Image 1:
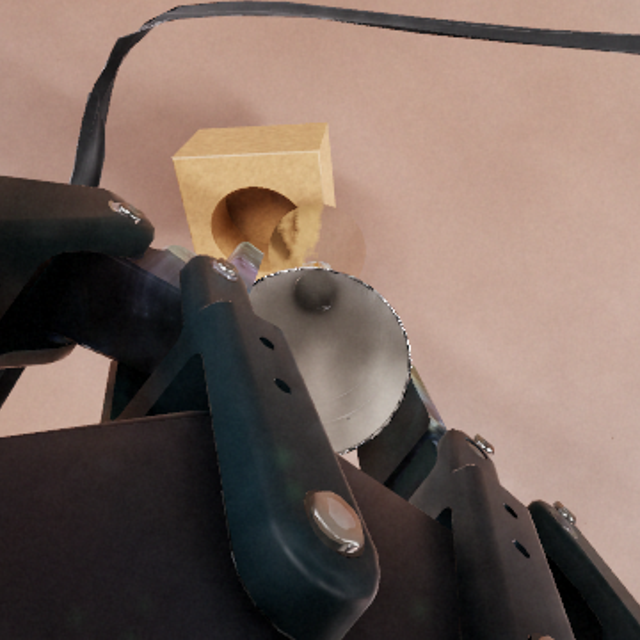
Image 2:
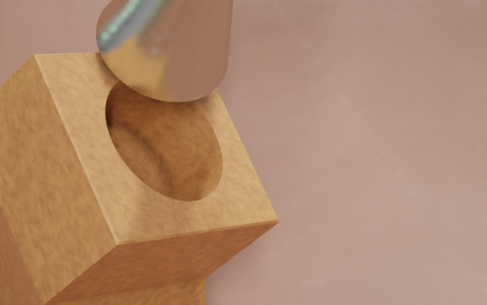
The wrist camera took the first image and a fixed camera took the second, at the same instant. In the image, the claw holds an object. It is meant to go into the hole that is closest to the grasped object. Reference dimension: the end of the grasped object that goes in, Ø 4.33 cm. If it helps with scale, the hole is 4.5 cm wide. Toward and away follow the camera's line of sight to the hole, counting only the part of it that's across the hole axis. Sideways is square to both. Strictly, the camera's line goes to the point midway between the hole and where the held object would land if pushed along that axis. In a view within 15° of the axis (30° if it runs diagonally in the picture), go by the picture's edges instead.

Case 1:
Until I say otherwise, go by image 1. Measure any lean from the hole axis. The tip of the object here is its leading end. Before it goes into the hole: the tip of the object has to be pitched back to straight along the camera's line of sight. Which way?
Toward the lens
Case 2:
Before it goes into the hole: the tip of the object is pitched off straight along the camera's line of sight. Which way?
Away from the lens
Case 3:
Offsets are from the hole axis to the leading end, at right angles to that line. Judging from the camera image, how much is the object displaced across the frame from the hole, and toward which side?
28.0 mm toward the right
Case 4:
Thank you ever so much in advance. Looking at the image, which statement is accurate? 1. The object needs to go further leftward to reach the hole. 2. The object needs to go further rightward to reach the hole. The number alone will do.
1
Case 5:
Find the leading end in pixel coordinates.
(317, 251)
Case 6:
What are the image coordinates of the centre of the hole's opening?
(259, 231)
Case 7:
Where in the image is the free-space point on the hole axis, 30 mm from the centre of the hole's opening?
(243, 266)
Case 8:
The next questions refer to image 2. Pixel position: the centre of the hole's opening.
(165, 137)
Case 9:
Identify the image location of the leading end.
(162, 45)
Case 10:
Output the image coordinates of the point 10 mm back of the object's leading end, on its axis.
(172, 26)
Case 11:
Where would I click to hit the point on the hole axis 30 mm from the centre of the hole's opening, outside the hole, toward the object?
(224, 87)
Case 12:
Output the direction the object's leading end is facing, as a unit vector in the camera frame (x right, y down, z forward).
[-0.33, 0.55, 0.77]
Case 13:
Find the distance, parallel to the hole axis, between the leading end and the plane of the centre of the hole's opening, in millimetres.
8.9 mm
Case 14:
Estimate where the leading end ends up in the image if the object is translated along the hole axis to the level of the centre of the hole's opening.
(145, 61)
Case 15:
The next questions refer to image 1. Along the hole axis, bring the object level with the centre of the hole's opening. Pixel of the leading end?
(319, 241)
